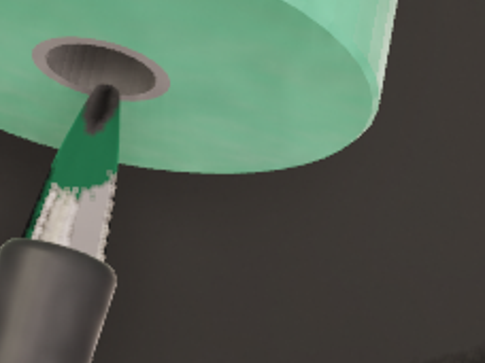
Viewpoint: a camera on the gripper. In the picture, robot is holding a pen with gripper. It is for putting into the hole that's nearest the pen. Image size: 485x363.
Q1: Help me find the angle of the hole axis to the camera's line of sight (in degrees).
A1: 66.8°

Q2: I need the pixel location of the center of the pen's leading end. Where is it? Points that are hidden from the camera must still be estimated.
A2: [107, 88]

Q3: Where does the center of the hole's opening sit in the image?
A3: [100, 70]

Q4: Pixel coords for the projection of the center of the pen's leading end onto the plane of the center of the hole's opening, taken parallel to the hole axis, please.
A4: [108, 86]

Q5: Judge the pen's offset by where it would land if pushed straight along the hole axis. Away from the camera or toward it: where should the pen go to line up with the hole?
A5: Toward it

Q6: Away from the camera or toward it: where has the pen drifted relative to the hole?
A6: Away from it

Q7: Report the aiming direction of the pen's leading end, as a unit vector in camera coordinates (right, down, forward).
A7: [0.27, -0.93, 0.26]

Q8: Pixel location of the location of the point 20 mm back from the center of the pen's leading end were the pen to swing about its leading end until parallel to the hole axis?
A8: [61, 277]

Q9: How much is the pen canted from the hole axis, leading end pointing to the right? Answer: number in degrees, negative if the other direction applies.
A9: 1.7

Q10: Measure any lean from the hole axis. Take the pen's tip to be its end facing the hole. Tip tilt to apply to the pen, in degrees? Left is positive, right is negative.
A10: +1.7°

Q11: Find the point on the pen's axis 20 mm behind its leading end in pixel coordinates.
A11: [54, 277]

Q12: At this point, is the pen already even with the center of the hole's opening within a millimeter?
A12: yes

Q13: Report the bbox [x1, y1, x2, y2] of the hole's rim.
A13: [45, 43, 156, 95]
